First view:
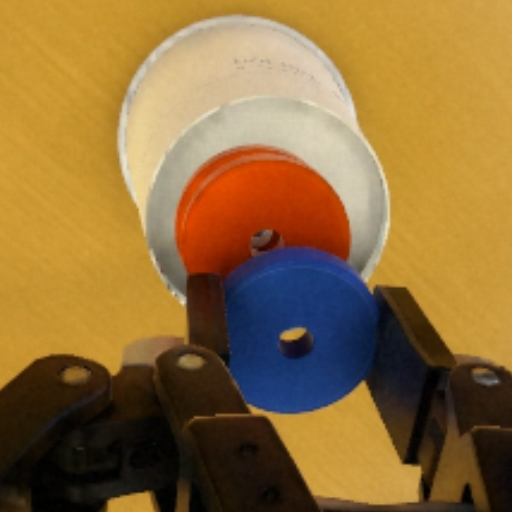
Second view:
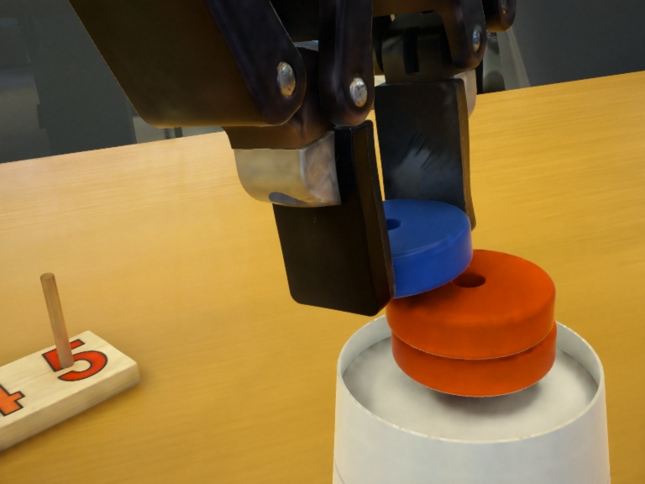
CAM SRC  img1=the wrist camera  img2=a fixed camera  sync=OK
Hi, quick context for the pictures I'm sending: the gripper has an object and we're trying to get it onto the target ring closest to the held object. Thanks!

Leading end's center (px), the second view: [389, 265]
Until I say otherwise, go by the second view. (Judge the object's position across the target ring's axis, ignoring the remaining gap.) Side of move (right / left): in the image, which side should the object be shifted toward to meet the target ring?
Right
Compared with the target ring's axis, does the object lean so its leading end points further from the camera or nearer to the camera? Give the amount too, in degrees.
Nearer, 1.1°
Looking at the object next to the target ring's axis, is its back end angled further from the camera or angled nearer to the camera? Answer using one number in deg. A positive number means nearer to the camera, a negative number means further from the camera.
-1.1
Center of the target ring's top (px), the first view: [267, 246]
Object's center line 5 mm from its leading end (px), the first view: [292, 332]
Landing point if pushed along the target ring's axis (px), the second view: [390, 277]
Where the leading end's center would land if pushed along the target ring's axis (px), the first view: [287, 317]
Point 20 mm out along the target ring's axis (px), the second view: [468, 194]
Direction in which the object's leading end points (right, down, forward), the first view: [-0.03, -0.45, 0.89]
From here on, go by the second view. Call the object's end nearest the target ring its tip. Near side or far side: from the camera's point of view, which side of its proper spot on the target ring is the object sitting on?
Far side
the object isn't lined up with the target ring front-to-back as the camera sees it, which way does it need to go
forward, toward the camera
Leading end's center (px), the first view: [289, 322]
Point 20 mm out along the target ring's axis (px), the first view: [277, 276]
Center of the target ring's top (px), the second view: [468, 279]
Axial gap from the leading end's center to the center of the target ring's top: 3.1 mm
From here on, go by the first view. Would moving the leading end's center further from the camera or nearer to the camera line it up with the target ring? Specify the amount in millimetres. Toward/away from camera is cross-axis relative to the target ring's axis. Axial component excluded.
Nearer, 17.5 mm
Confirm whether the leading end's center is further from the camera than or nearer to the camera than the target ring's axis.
Further
